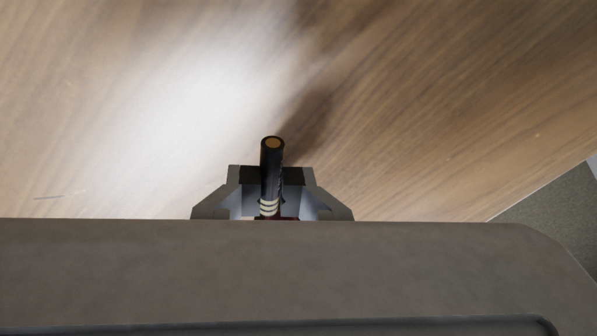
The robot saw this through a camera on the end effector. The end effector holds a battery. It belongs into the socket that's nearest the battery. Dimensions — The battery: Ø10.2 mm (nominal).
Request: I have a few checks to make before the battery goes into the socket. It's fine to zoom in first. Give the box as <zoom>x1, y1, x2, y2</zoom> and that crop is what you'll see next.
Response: <zoom>220, 130, 340, 250</zoom>
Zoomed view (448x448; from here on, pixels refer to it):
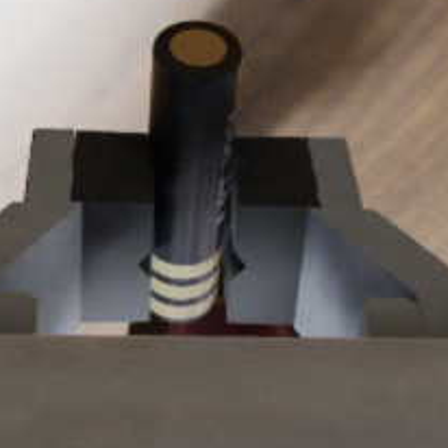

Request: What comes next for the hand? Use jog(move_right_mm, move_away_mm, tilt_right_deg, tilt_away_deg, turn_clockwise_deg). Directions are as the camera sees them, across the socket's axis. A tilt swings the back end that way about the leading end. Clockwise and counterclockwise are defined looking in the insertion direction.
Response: jog(8.2, 4.7, 2, 10, 0)

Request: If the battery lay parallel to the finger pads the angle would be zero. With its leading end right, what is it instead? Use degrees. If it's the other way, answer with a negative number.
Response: 0.0
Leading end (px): (177, 298)
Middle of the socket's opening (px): (230, 339)
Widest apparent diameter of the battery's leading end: 76 px
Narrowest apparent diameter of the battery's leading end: 59 px
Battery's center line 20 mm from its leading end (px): (186, 197)
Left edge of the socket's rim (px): (179, 331)
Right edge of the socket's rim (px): (282, 347)
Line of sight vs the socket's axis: 47.8°
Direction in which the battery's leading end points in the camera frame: [-0.11, 0.71, 0.69]
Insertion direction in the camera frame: [-0.16, 0.82, 0.55]

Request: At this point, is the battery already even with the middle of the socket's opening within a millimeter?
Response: No
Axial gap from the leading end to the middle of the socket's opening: 10.1 mm
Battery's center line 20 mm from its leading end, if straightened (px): (195, 179)
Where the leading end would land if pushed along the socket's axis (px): (169, 353)
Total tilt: 10.5°
